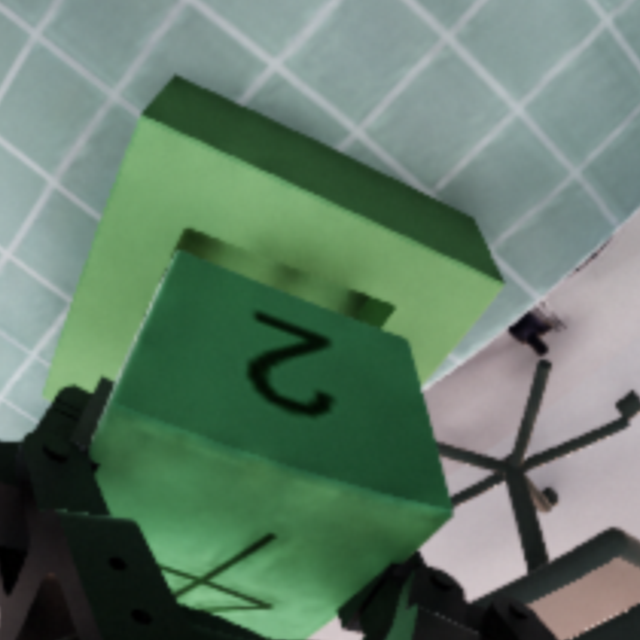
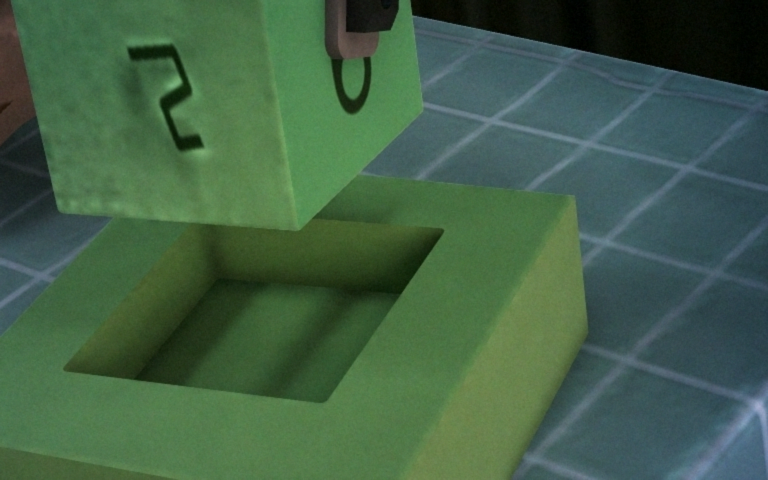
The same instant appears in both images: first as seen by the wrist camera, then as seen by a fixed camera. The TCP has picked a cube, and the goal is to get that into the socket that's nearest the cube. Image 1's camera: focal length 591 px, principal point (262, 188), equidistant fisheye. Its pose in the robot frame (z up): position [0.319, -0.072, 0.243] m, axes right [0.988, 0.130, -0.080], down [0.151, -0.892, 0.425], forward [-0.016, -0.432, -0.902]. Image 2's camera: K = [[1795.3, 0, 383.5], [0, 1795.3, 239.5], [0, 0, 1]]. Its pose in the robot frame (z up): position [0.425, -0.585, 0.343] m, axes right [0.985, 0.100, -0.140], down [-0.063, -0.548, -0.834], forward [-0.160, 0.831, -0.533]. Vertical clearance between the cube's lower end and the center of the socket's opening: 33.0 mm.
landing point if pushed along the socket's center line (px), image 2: (269, 268)
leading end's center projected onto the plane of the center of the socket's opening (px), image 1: (251, 319)
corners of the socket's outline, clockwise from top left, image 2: (208, 203), (445, 229), (321, 411), (61, 369)
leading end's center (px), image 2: (247, 161)
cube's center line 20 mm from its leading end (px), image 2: (234, 89)
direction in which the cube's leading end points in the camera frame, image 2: [0.12, 0.89, 0.44]
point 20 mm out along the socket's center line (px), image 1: (238, 389)
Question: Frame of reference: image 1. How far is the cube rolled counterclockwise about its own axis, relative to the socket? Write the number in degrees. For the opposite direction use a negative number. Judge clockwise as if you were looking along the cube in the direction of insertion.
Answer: -1
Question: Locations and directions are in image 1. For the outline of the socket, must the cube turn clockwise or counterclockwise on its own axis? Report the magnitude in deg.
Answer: 1° counterclockwise
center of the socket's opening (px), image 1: (245, 349)
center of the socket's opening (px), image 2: (259, 297)
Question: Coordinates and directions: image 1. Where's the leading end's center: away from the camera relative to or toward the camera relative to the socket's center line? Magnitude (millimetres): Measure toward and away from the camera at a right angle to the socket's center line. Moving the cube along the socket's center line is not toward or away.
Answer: 14 mm toward
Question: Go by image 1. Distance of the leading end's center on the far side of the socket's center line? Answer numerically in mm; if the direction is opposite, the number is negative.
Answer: -14
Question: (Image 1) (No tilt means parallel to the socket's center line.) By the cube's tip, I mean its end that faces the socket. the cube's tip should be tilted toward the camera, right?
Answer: yes
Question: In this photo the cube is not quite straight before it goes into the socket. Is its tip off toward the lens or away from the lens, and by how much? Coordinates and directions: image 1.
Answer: Away from the lens, 6°
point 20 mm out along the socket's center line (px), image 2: (245, 233)
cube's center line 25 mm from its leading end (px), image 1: (231, 447)
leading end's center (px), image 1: (240, 388)
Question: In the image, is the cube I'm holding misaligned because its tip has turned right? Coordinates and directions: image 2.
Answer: No
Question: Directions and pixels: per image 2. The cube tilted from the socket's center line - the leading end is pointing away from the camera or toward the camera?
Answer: toward
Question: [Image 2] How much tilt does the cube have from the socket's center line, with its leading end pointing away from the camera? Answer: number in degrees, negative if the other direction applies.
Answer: -6
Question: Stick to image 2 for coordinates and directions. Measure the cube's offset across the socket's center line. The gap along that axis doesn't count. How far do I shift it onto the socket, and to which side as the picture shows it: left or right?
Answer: 4 mm to the left
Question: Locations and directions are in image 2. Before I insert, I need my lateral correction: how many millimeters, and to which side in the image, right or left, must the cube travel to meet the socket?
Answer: 4 mm, left
